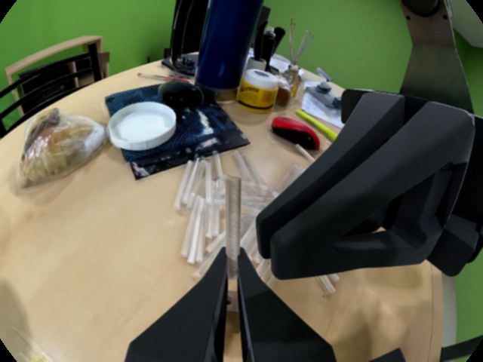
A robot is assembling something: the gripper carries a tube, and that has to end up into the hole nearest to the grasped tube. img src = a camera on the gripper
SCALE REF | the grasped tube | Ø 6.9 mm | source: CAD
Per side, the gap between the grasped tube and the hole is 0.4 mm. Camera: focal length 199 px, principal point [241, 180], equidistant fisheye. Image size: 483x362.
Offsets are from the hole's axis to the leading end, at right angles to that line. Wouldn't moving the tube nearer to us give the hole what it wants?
No
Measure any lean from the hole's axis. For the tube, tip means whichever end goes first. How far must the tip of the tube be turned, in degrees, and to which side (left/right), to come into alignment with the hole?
3 degrees, left
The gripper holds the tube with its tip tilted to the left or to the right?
The tip is tilted to the right.
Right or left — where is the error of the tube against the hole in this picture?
Right
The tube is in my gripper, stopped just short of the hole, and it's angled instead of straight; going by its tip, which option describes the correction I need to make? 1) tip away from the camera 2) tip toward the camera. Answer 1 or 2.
1
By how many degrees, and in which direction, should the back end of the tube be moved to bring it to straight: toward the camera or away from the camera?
9°, toward the camera
